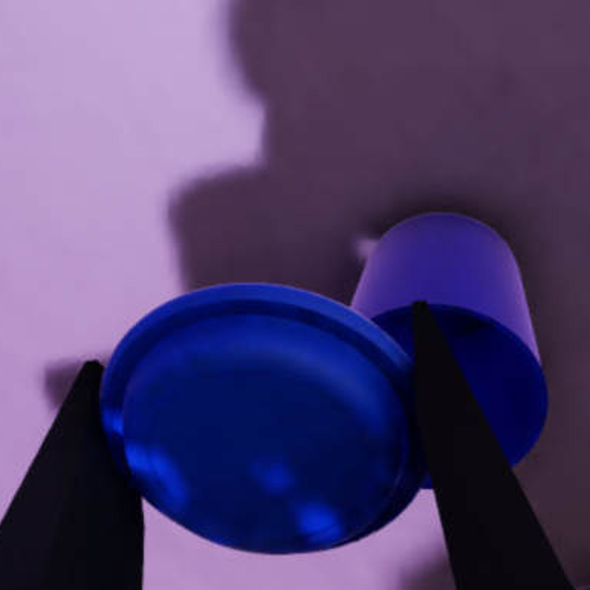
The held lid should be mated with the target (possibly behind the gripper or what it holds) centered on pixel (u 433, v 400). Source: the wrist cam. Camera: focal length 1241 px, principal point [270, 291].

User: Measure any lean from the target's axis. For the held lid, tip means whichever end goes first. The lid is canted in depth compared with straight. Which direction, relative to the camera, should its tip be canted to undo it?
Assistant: Away from the camera

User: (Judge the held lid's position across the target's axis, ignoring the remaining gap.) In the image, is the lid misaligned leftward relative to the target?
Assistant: Yes

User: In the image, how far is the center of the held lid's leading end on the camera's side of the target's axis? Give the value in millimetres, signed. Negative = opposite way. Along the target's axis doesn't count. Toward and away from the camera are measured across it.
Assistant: 13.3

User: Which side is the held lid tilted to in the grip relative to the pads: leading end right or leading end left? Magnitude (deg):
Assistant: right, 1.4°
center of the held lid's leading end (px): [267, 418]
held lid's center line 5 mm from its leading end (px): [260, 447]
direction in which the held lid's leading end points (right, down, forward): [0.15, -0.55, 0.82]
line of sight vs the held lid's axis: 40.4°
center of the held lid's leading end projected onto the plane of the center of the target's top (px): [300, 295]
